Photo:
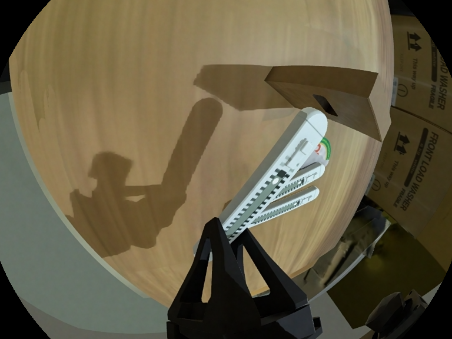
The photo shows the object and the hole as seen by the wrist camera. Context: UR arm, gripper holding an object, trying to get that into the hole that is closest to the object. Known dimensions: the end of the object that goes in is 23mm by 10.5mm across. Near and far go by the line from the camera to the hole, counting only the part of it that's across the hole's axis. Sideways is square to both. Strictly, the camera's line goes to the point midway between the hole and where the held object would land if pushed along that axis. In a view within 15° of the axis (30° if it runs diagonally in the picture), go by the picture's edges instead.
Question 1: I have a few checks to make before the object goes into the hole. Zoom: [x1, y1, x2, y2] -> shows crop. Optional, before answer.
[200, 20, 440, 260]
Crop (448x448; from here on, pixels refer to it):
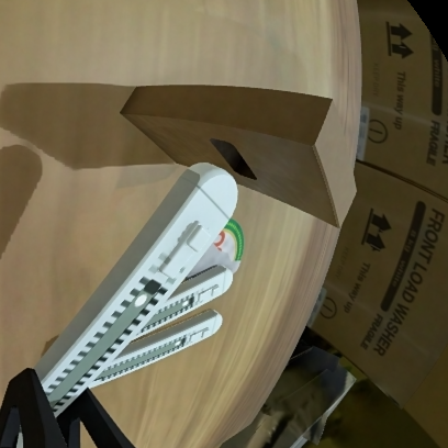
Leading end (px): (224, 171)
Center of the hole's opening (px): (234, 159)
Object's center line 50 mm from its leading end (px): (135, 289)
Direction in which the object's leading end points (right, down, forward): [0.54, -0.76, -0.36]
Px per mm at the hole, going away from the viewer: 0.8
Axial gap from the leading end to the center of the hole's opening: 13.7 mm
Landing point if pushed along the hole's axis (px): (242, 139)
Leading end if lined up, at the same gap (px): (218, 187)
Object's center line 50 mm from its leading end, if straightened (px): (143, 298)
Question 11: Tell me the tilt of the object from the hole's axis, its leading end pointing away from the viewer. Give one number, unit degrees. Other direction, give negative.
-4
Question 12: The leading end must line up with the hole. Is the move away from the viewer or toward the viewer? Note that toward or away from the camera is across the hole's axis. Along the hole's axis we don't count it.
Away
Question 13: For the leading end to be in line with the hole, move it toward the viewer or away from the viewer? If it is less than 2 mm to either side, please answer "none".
Away
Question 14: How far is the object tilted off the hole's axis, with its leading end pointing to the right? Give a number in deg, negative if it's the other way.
4
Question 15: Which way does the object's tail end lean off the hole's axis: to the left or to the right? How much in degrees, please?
Left, 4 degrees
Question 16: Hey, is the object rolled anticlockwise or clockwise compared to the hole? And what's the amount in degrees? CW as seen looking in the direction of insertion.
Anticlockwise, 1 degree
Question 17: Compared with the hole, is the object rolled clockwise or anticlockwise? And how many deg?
Anticlockwise, 1 degree
